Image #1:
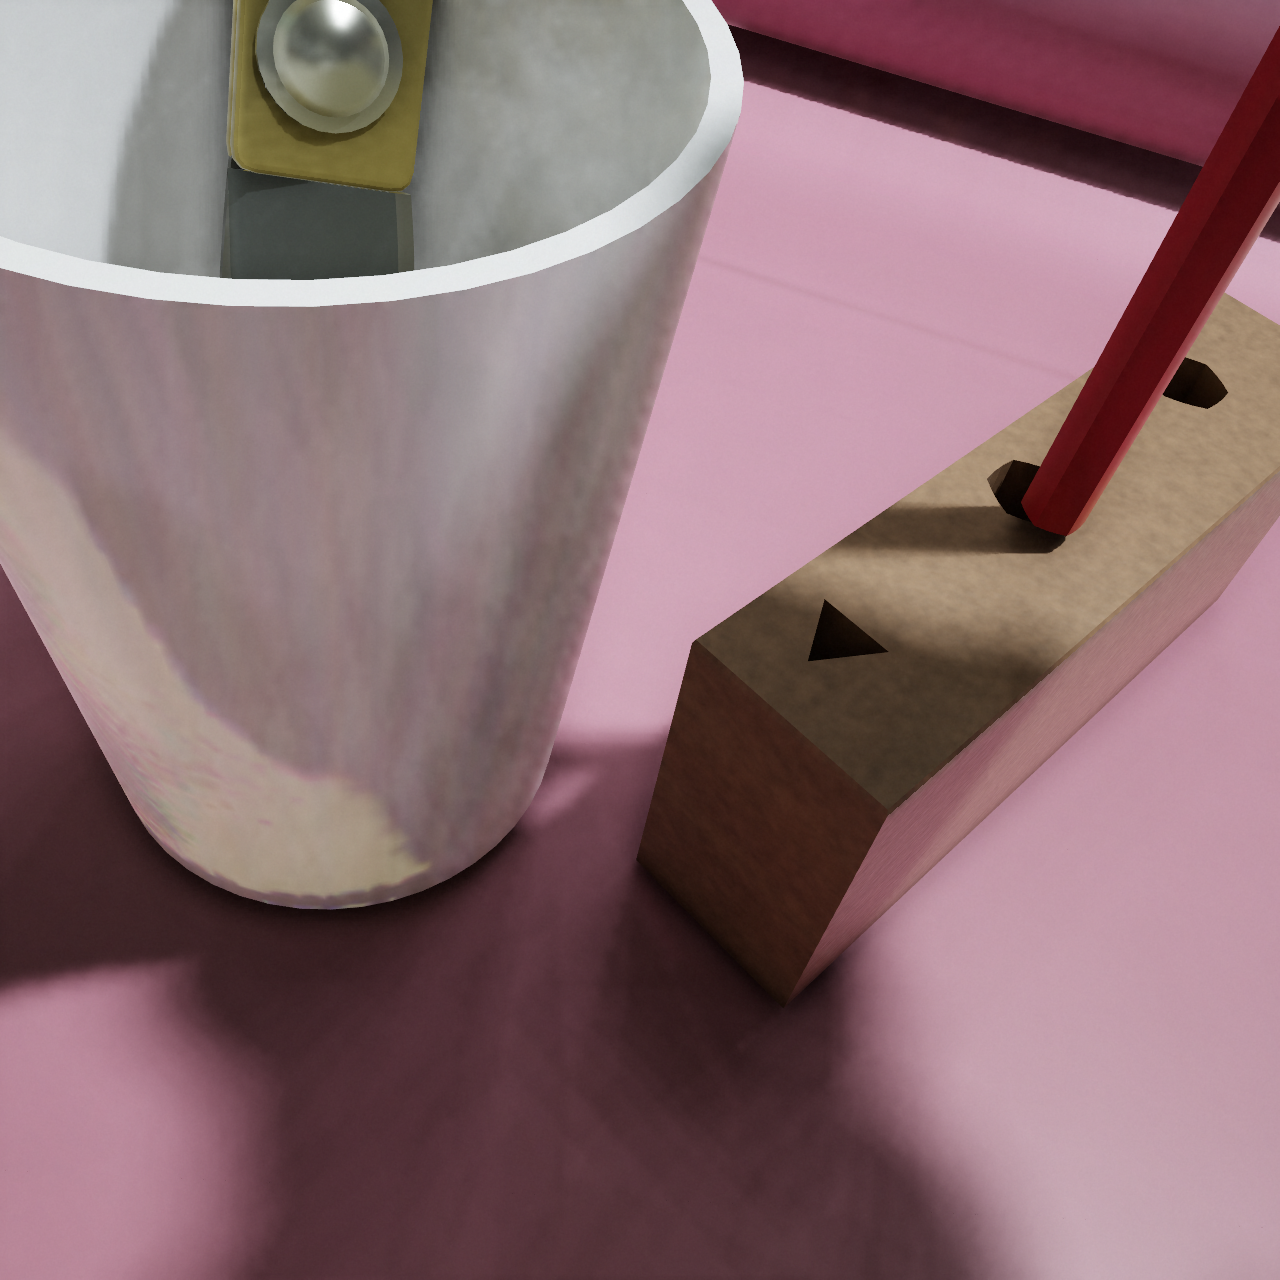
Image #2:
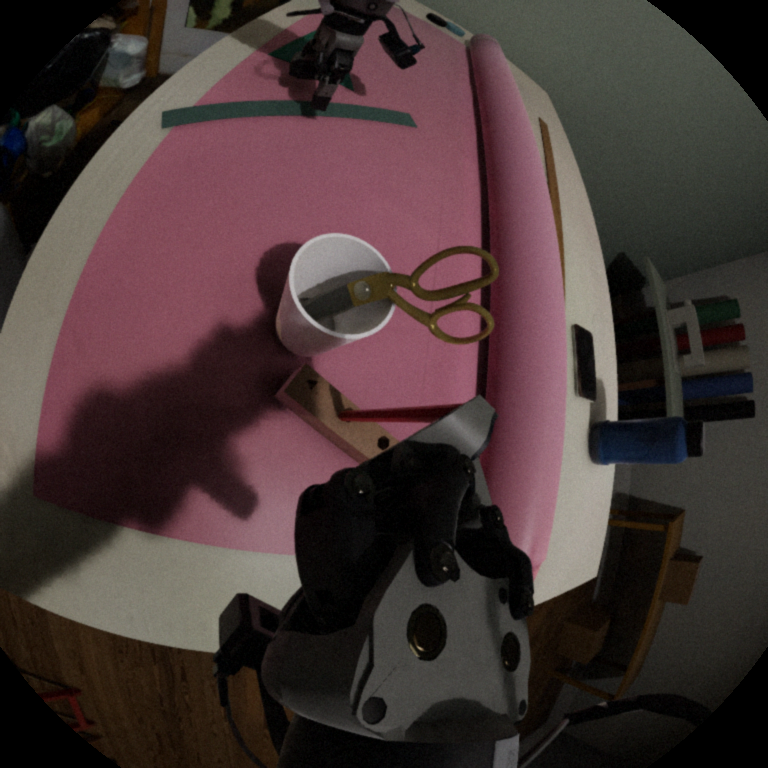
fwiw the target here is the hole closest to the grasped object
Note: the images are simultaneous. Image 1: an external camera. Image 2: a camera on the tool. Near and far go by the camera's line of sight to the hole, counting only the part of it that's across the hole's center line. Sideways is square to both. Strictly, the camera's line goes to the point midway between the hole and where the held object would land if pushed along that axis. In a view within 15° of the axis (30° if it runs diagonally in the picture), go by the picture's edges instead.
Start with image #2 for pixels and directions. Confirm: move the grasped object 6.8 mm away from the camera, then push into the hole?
Yes. It's already straight, so go ahead.
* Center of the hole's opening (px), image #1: (1033, 493)
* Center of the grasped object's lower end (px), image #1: (1052, 512)
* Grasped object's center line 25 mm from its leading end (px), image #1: (1139, 360)
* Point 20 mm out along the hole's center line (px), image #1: (1093, 378)
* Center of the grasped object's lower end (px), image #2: (342, 415)
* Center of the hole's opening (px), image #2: (348, 414)
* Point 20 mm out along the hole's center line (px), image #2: (358, 414)
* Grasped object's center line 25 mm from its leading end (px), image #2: (354, 415)
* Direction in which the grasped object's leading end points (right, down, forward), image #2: [-0.48, 0.10, 0.87]
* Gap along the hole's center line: 3.3 mm
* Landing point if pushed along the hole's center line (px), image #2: (341, 416)
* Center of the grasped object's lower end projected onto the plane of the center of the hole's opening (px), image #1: (1043, 529)
